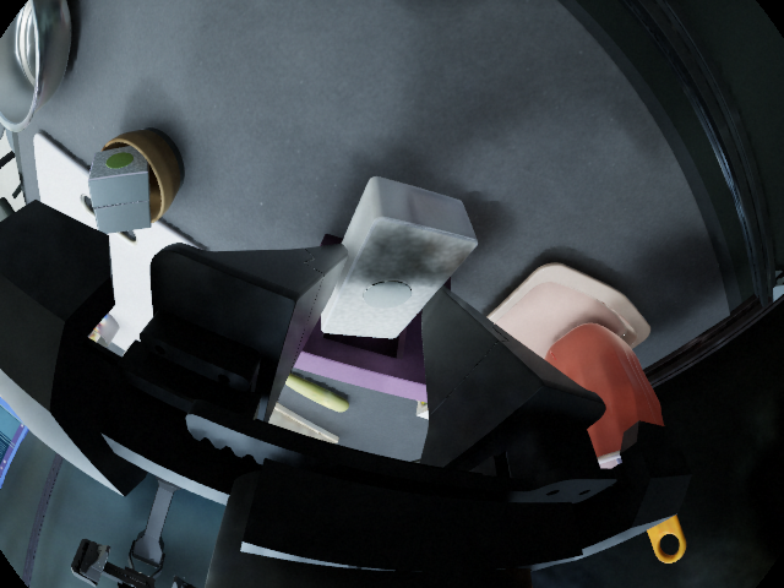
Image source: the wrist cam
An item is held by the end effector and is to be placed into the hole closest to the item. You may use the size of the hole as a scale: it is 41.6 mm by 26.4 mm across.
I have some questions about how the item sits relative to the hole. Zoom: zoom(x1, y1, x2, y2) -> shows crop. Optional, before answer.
zoom(220, 130, 540, 450)
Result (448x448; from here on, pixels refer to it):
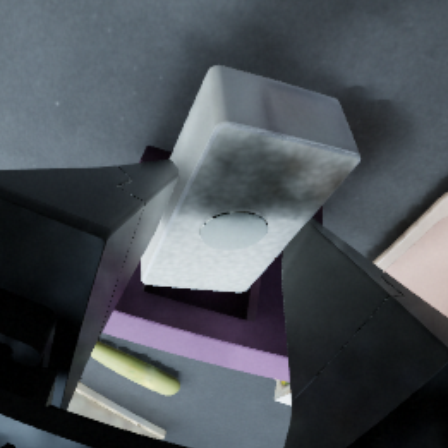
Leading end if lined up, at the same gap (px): (213, 258)
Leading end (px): (192, 262)
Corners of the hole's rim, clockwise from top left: (159, 235), (262, 265), (255, 322), (141, 290)
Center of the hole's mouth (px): (205, 277)
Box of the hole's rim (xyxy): [141, 235, 262, 322]

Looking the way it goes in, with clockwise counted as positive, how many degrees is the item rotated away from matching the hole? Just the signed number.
-17

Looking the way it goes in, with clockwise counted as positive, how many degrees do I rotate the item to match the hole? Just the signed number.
+17

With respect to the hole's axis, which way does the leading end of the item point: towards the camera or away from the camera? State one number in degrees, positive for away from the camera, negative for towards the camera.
4

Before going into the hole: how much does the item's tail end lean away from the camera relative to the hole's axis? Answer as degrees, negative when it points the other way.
-4

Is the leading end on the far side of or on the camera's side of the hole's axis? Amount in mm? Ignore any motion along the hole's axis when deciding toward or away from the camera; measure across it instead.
Camera's side, 5.0 mm

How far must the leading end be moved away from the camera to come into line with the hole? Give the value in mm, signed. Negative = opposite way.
5.0
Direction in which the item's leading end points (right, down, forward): [-0.39, 0.55, 0.74]

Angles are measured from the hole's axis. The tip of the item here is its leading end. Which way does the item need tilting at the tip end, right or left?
Right

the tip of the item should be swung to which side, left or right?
right
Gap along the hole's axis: 12.1 mm

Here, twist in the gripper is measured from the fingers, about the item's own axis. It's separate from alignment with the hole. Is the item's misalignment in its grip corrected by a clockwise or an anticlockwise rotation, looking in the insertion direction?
Clockwise

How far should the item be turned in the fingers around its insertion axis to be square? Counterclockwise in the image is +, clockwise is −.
-17°

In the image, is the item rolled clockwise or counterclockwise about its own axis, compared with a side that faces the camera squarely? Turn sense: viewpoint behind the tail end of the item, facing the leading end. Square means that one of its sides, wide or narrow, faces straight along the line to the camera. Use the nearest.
Counterclockwise
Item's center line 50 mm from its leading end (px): (252, 165)
